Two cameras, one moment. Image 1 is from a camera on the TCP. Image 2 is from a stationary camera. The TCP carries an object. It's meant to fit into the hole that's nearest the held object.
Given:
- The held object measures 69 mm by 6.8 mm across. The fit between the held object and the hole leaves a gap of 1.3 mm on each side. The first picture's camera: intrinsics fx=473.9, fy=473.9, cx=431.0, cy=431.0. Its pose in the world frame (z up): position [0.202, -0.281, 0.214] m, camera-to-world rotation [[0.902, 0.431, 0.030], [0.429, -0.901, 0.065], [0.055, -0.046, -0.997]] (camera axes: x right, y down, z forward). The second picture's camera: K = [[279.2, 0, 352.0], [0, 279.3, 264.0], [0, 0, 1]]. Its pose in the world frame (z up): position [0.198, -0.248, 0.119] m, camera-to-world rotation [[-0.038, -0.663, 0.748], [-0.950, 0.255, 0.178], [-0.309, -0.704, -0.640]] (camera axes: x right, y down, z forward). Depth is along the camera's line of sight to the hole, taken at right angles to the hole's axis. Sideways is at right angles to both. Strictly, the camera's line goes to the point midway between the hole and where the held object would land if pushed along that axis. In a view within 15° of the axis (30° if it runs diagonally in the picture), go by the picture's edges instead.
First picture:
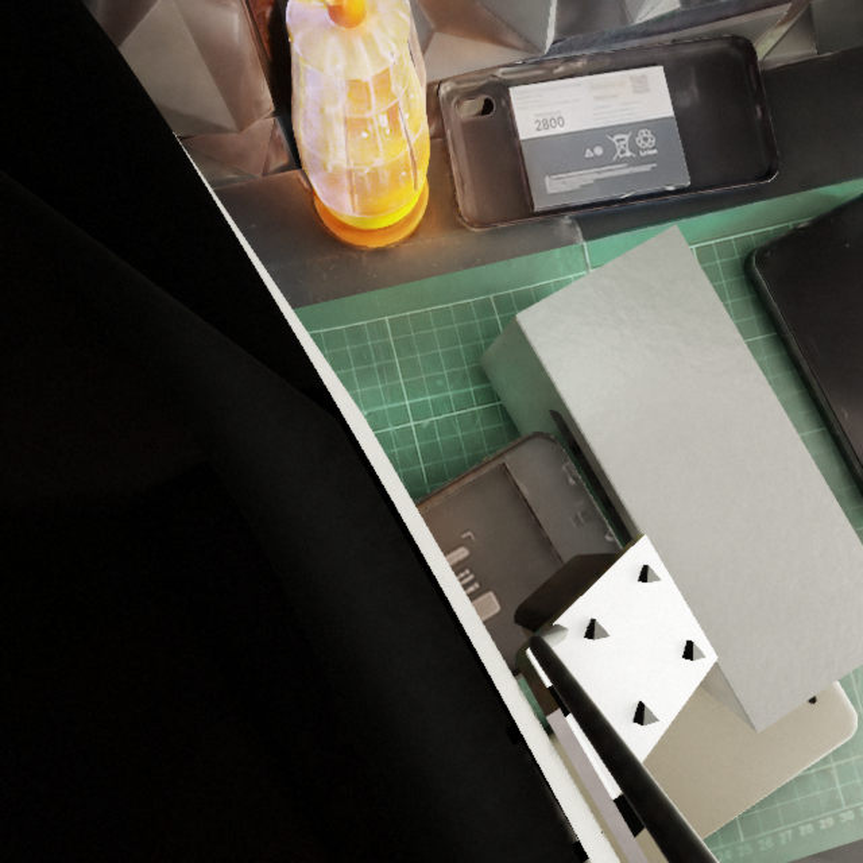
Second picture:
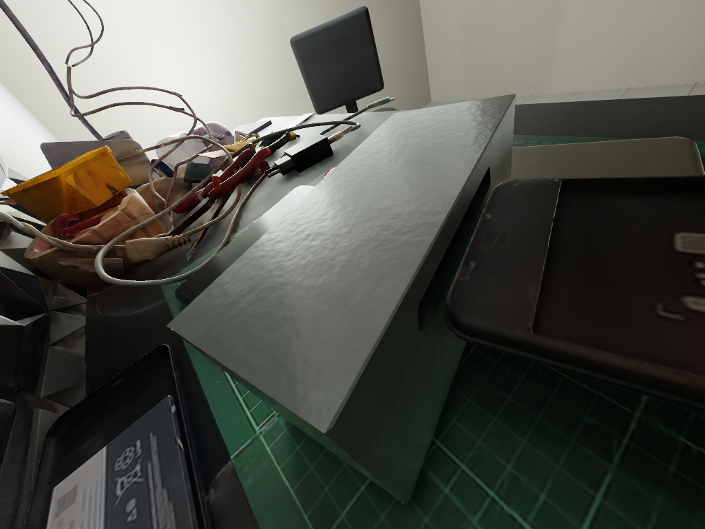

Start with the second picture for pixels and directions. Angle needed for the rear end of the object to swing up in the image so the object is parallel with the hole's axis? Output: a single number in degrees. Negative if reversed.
-1
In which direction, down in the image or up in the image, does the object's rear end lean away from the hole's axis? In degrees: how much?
1° up
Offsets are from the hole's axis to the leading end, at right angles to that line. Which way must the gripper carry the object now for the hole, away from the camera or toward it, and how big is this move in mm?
Toward the camera, 4.6 mm.
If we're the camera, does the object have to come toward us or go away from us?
toward us
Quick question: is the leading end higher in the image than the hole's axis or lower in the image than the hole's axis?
Lower
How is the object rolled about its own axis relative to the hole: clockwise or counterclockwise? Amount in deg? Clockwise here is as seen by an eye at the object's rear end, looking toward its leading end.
1° counterclockwise
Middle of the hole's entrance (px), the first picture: (606,502)
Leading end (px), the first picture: (599,507)
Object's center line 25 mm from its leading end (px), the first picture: (538,545)
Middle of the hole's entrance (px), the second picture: (461,233)
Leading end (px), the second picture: (468,241)
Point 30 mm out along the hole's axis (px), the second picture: (583,245)
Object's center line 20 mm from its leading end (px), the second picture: (542,249)
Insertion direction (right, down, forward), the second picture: [-0.80, -0.17, 0.57]
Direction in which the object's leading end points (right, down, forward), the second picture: [-0.81, -0.15, 0.57]
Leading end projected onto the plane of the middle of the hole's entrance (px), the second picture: (464,241)
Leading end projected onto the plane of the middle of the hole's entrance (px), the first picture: (602,505)
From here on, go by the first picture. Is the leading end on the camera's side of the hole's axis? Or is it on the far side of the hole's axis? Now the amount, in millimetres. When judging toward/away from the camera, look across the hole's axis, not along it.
5.2 mm to the far side
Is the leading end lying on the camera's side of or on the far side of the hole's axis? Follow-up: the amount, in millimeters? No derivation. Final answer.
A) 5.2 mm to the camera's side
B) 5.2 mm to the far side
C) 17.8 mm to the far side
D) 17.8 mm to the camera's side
B
